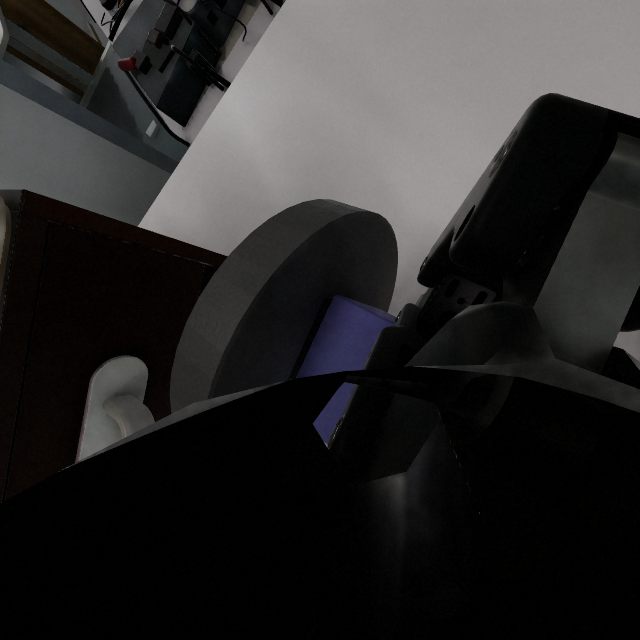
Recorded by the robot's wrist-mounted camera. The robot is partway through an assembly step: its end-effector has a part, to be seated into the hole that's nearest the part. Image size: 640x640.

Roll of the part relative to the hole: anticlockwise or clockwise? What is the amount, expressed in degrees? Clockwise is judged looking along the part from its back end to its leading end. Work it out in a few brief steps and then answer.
Across its leading end, its midline runs from (314, 396) to (360, 302)
Matched to the hole, that would run from (314, 396) to (360, 302)
So it's rolled about 0°
So: 0 deg

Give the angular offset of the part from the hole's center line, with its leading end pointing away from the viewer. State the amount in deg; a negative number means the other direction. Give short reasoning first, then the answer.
If it were straight, the part would be seen about 69° from end-on
It's seen about 68° from end-on
Its back end leans 69 - 68 = 1° toward the viewer, so its leading end points away from the viewer
So: 1

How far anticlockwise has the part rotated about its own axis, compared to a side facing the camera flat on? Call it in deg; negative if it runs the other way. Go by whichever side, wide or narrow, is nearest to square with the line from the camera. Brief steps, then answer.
Across its leading end, its midline runs from (314, 396) to (360, 302)
Square to the camera, that would run from (307, 397) to (364, 305)
So it's rolled about 15° anticlockwise
So: 15

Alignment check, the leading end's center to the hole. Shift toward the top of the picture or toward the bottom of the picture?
Down
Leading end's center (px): (336, 350)
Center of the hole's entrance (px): (328, 354)
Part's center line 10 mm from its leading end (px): (351, 360)
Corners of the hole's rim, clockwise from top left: (324, 297), (370, 309), (330, 393), (271, 415)
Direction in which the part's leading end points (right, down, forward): [-0.76, -0.44, 0.48]
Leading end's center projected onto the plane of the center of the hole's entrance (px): (333, 349)
